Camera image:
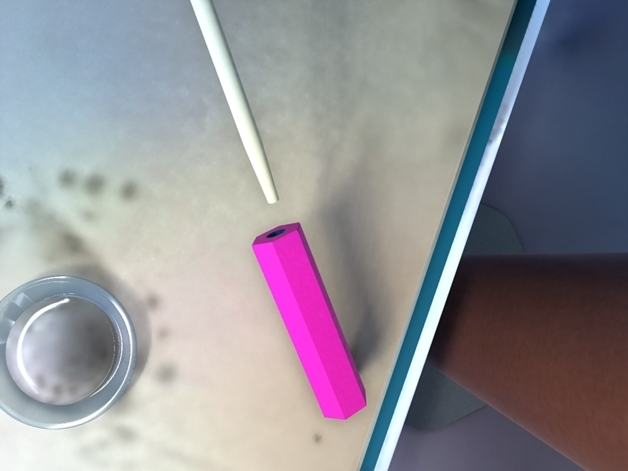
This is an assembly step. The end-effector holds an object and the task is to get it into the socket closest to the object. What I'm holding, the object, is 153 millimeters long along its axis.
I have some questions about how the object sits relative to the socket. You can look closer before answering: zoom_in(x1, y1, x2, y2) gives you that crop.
zoom_in(190, 120, 350, 280)
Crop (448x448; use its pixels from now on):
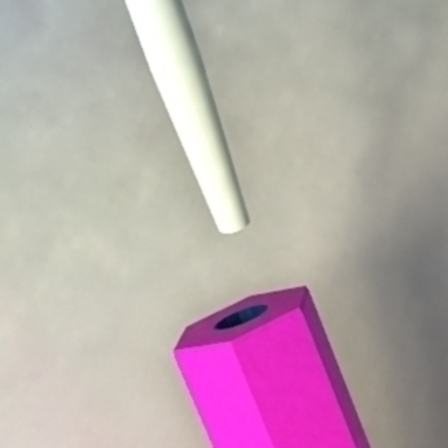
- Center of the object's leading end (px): (235, 228)
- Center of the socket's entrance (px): (240, 317)
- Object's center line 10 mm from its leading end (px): (203, 139)
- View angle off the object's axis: 65.0 deg
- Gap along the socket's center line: 9.1 mm
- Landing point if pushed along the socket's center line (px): (268, 310)
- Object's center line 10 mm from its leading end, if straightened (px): (198, 134)
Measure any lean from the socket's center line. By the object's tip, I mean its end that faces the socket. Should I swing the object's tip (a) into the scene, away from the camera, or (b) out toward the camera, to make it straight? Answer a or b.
b
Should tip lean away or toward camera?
toward
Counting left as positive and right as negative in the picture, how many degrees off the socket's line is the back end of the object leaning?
-1.8°
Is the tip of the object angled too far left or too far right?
Too far left
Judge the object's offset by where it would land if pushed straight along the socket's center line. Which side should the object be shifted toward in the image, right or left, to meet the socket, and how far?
Left, 2.9 mm
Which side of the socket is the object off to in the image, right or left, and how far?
Right, 2.9 mm
